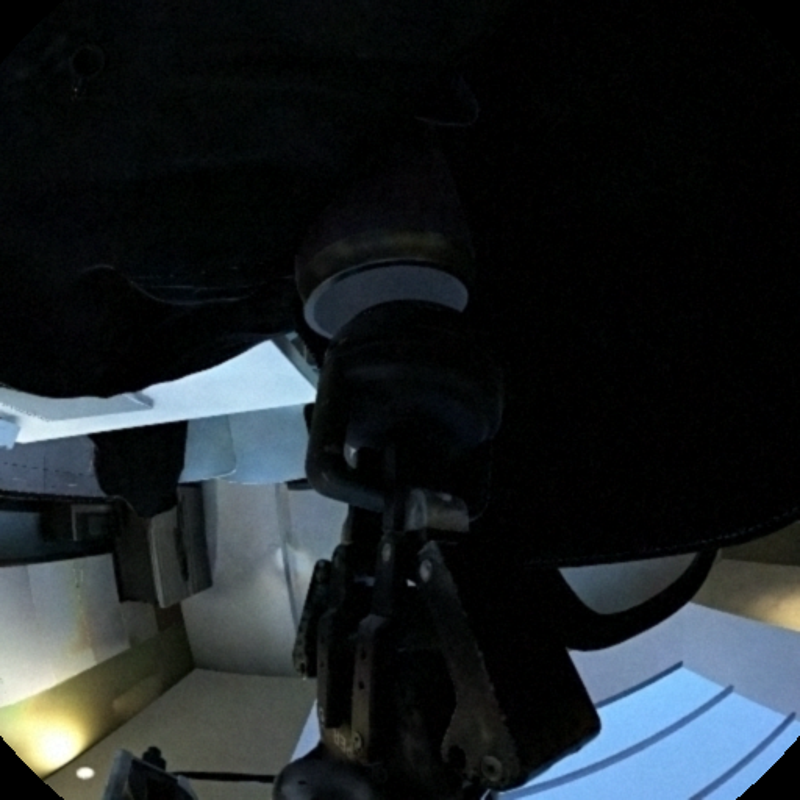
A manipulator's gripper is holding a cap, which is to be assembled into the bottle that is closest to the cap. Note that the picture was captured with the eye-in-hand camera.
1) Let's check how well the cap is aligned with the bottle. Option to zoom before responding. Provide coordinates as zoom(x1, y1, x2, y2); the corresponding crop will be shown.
zoom(280, 190, 610, 520)
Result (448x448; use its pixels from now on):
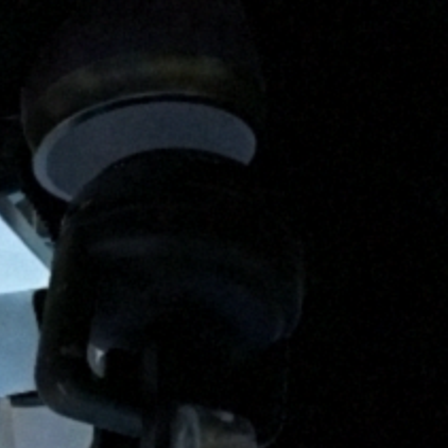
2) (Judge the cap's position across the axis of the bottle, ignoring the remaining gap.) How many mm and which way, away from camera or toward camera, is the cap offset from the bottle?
7.5 mm away from the camera.
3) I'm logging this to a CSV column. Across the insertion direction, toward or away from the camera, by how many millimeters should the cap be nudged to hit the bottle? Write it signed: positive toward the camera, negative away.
7.5
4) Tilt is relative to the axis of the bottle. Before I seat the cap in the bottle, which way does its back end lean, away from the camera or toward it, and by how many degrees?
Toward the camera, by 21 degrees.
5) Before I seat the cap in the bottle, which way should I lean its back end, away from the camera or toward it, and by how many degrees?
Away from the camera, by 21 degrees.
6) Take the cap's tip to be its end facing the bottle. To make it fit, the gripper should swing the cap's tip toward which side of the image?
Left
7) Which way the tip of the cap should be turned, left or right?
It should be turned to the left.
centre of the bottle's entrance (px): [151, 162]
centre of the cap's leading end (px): [183, 228]
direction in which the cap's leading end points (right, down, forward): [0.10, -0.83, 0.55]
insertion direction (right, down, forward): [-0.13, -0.96, 0.24]
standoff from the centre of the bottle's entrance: 21.9 mm
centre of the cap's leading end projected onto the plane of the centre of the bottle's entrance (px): [174, 169]
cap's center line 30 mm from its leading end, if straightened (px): [196, 317]
